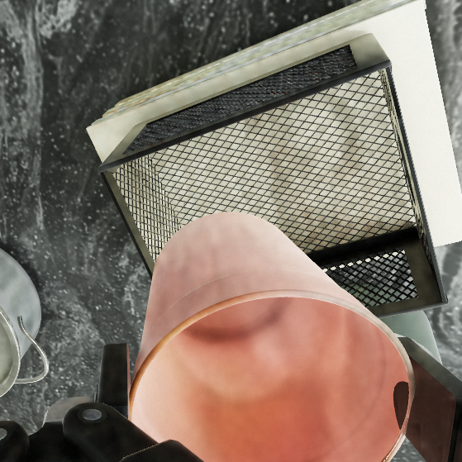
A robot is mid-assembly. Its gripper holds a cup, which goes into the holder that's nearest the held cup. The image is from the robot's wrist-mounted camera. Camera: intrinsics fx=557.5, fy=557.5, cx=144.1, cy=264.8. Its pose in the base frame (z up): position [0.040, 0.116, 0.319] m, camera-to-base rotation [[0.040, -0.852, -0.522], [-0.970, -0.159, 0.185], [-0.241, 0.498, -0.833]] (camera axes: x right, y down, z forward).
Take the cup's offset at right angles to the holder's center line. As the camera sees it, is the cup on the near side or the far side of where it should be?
the far side
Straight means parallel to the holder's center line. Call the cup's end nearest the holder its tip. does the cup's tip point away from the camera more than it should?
yes
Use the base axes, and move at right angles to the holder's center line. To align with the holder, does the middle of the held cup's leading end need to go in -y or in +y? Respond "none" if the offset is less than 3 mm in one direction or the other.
-y
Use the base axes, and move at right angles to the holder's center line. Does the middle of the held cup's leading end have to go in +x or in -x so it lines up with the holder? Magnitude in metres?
0.0147 m +x
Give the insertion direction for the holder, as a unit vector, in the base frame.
[0.00, 0.00, -1.00]
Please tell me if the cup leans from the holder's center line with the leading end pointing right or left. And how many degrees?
15 degrees left
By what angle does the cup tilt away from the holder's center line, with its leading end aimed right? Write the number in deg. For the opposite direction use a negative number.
-15
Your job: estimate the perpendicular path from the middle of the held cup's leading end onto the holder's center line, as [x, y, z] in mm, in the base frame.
[14.7, -14.7, 0.0]
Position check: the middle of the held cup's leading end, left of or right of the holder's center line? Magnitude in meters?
0.0145 m left
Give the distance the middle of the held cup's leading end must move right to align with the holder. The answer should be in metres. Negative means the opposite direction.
0.0145
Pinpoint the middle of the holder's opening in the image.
[270, 235]
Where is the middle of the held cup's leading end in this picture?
[224, 277]
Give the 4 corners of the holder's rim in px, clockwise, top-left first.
[101, 171], [386, 67], [443, 302], [189, 352]
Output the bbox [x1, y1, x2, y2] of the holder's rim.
[101, 67, 443, 352]
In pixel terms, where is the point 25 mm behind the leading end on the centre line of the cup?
[235, 309]
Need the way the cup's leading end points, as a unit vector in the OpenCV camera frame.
[-0.02, -0.42, 0.91]
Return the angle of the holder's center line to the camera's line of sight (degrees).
27
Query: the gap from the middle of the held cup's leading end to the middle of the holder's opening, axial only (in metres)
0.0129
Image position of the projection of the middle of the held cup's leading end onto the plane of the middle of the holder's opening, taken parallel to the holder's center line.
[228, 261]
